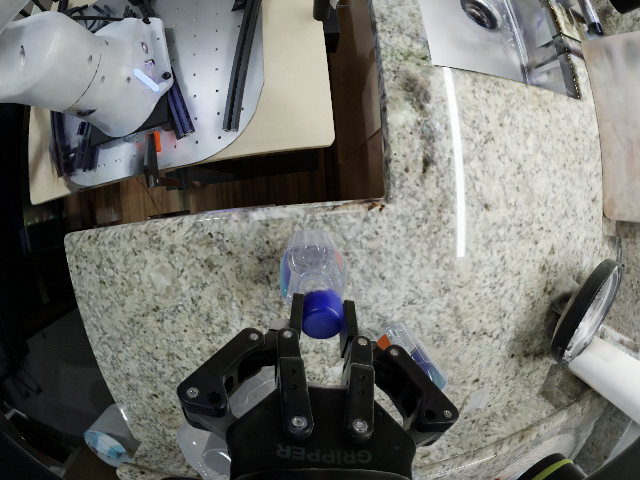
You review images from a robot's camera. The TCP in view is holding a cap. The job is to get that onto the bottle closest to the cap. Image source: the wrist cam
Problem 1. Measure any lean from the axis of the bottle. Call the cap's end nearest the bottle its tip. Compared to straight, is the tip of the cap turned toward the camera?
Yes

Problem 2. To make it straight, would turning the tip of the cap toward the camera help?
No

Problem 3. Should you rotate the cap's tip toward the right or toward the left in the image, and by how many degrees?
Toward the left, 4°

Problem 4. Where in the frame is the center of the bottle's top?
[314, 297]

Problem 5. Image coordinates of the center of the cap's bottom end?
[321, 304]

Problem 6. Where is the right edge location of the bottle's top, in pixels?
[331, 295]

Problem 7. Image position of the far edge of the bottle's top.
[316, 312]

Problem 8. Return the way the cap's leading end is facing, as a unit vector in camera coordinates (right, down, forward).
[0.00, -0.42, 0.91]

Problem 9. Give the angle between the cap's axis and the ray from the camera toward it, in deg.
38°

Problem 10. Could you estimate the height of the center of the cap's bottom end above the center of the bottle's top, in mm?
13 mm

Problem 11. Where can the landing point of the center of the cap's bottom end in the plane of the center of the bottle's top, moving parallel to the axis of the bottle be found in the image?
[320, 298]

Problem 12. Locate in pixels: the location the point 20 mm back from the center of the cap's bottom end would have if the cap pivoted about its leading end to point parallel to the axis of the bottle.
[322, 315]
